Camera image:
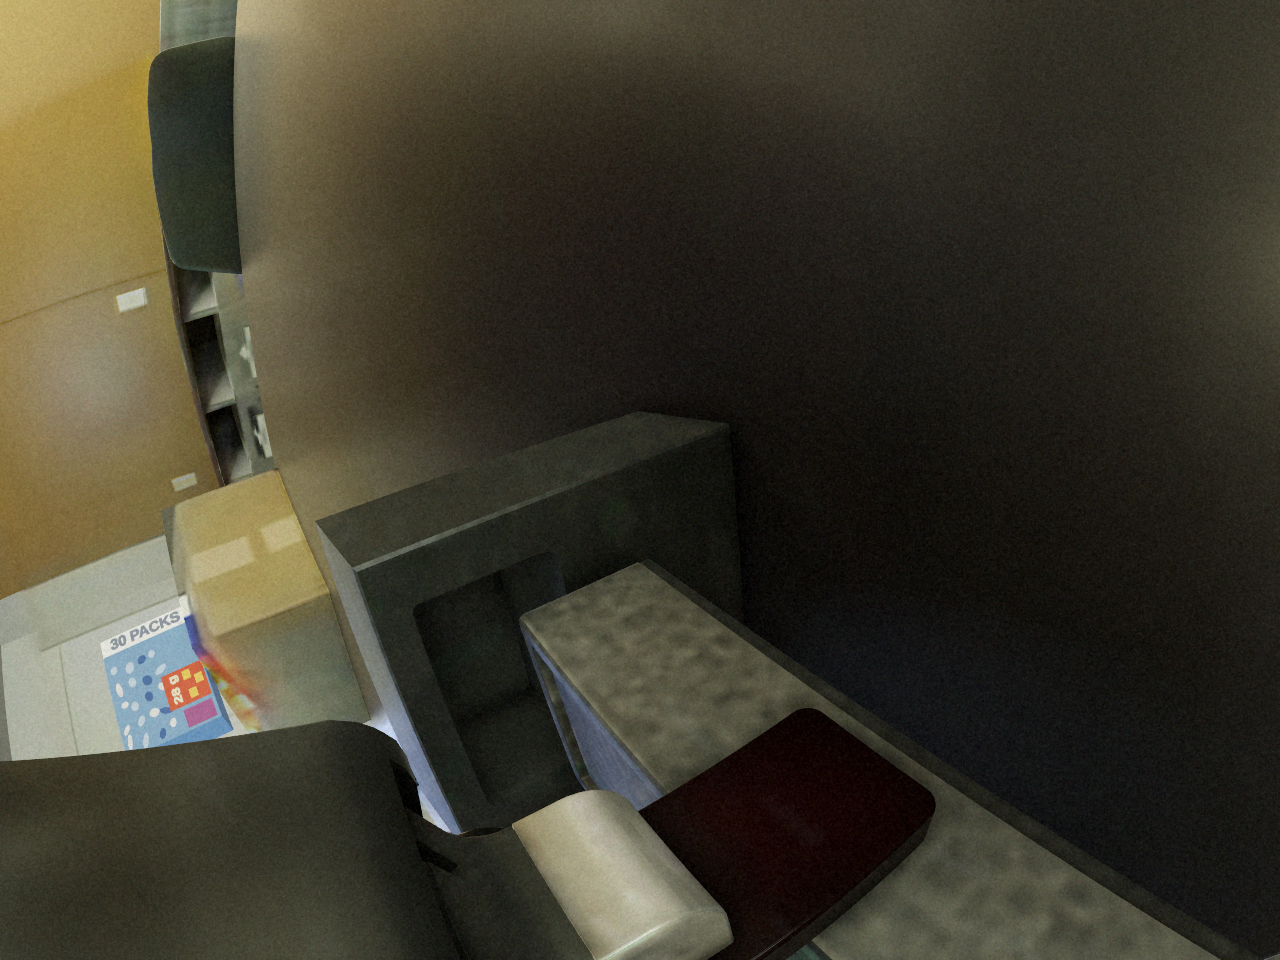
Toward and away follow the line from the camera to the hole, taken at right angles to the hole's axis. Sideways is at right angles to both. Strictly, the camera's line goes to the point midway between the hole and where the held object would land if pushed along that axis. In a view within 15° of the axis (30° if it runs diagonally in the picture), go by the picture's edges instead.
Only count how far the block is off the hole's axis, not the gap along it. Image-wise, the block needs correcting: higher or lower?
Lower
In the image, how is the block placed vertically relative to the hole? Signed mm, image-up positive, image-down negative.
+12.9 mm
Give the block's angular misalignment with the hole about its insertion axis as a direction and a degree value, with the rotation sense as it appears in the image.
anticlockwise 4.4 deg
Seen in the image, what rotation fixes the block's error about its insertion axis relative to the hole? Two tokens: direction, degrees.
clockwise 4.4
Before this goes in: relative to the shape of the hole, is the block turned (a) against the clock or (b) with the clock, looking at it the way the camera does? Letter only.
a
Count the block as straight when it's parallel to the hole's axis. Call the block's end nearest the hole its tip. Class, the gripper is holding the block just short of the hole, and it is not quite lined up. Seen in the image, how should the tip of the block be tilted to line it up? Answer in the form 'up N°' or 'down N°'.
down 10.2°
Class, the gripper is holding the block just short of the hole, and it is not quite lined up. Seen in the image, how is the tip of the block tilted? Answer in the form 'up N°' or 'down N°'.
up 10.2°
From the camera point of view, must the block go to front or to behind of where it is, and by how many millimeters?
To front, 12.5 mm
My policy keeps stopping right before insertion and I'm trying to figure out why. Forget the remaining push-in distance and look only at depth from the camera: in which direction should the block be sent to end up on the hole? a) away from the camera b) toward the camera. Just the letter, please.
b
